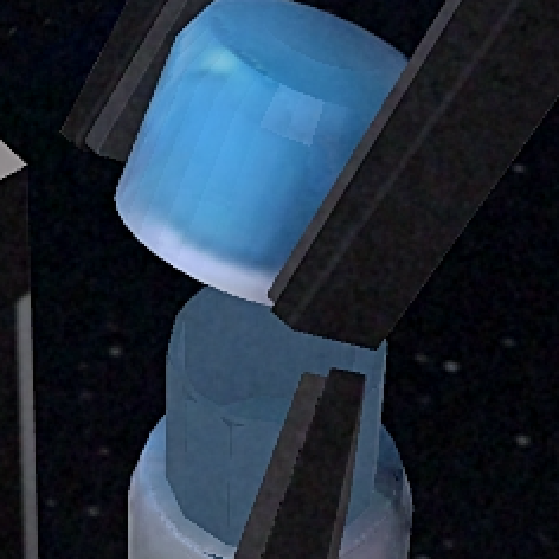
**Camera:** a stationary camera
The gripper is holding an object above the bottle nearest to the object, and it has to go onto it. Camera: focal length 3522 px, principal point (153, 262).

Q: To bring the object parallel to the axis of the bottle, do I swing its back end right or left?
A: Left
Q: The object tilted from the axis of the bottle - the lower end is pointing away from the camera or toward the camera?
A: Toward
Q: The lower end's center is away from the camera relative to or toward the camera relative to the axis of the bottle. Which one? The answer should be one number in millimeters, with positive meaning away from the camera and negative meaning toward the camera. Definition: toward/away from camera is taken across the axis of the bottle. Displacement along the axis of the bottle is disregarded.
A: -6.7
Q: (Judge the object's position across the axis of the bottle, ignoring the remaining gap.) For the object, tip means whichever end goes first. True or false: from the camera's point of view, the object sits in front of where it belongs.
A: True
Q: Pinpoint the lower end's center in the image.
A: (243, 237)
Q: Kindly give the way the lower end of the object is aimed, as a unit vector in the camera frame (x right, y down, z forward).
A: [-0.33, 0.85, 0.42]
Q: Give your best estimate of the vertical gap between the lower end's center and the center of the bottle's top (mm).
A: 30.6 mm
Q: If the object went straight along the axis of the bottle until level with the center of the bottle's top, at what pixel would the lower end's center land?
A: (238, 379)
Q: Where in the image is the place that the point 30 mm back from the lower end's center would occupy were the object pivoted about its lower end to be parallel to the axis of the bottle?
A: (249, 86)
